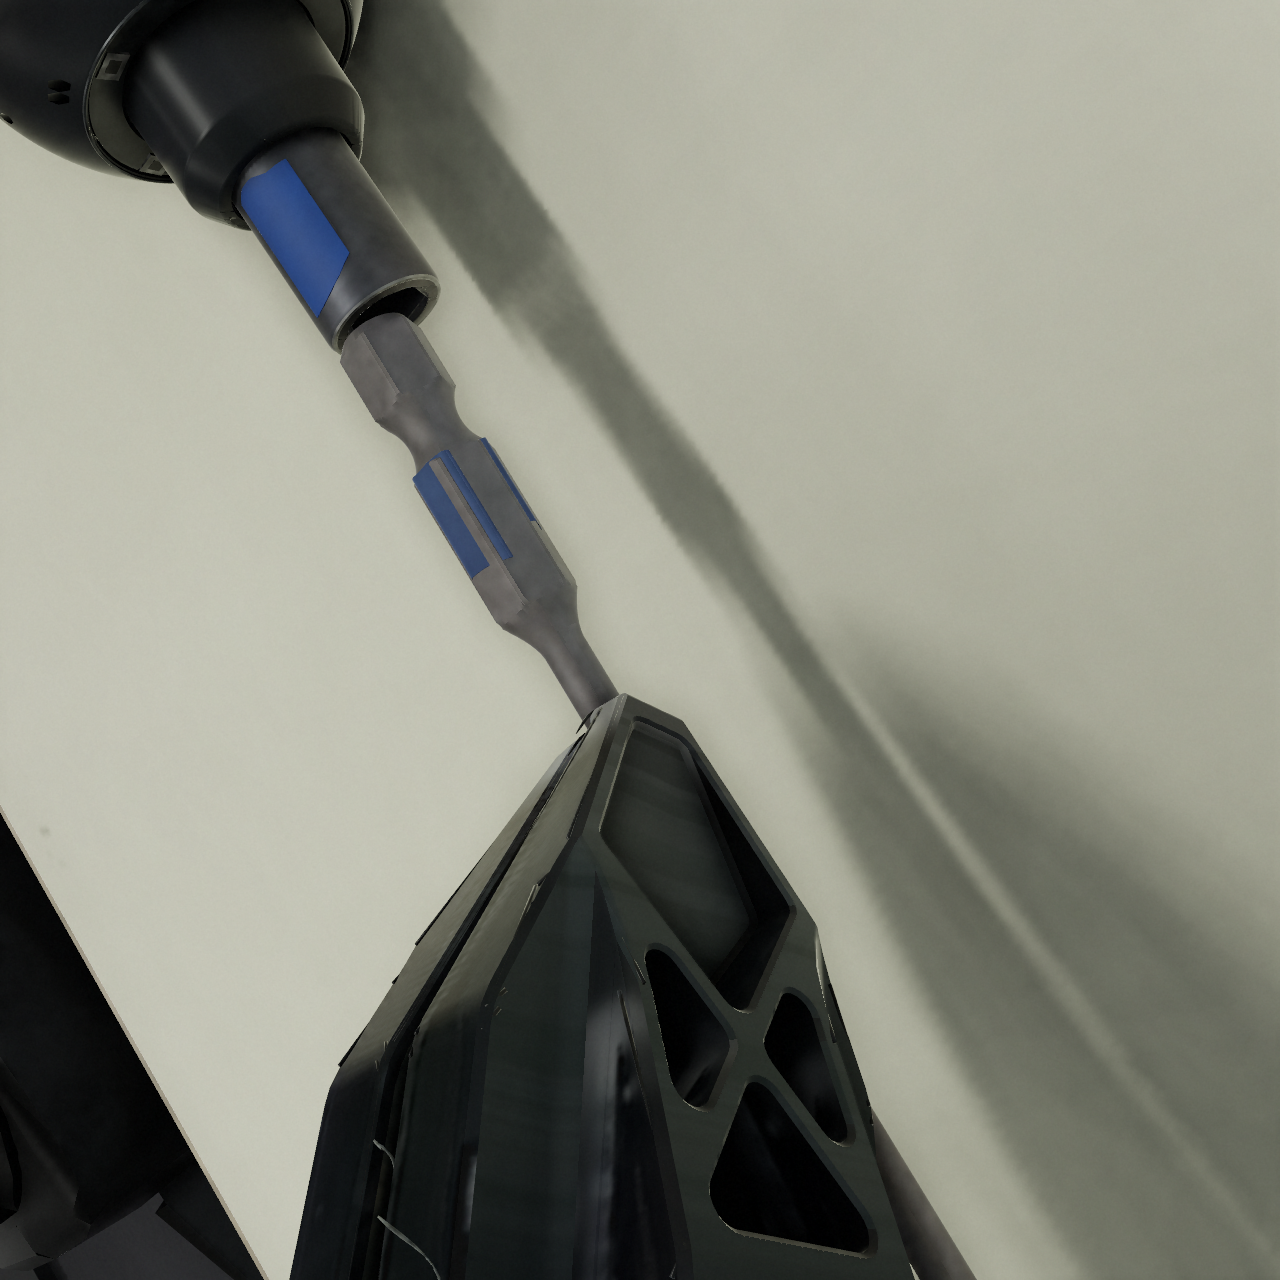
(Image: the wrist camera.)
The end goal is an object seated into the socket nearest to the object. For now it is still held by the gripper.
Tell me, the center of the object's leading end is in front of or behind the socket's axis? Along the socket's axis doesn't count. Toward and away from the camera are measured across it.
in front
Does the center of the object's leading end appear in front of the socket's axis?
yes
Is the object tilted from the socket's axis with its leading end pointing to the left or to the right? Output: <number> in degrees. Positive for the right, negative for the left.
2.6
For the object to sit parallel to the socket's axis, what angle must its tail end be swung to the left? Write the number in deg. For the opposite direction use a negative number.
-2.6
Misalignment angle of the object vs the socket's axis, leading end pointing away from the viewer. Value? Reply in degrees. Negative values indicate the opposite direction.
2.7
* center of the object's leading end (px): (373, 334)
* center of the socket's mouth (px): (388, 317)
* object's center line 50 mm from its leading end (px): (709, 885)
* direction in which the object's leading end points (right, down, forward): [-0.52, -0.84, 0.13]
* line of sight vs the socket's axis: 66.6 degrees
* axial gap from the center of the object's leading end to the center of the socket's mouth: 1 mm
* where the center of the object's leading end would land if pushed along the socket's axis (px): (366, 322)
